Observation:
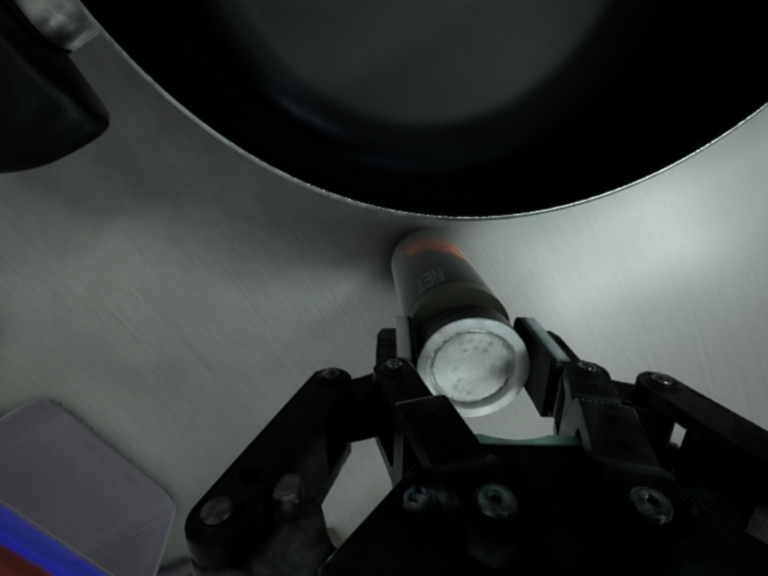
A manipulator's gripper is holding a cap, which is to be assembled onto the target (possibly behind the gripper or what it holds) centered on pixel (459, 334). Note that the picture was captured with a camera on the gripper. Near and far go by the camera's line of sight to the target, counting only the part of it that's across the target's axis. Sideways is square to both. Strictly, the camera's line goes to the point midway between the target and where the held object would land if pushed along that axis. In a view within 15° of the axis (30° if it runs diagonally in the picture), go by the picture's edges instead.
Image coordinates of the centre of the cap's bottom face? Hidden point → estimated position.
(465, 352)
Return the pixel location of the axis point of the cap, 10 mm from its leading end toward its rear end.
(470, 366)
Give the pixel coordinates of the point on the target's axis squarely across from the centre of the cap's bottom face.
(462, 341)
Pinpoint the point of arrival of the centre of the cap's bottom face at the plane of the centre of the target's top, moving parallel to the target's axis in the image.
(462, 346)
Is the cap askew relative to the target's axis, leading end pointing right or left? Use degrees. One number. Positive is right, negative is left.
1
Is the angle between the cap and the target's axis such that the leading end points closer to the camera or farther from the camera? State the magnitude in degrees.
farther, 2 degrees
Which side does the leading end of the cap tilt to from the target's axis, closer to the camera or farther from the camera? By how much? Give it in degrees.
farther, 2 degrees
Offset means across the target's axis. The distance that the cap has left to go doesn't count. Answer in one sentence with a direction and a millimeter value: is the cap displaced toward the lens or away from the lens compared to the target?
It is displaced 5.3 mm away from the lens.
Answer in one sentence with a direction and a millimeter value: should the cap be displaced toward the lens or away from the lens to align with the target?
It should be displaced 5.3 mm toward the lens.
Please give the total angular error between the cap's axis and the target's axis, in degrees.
2 degrees
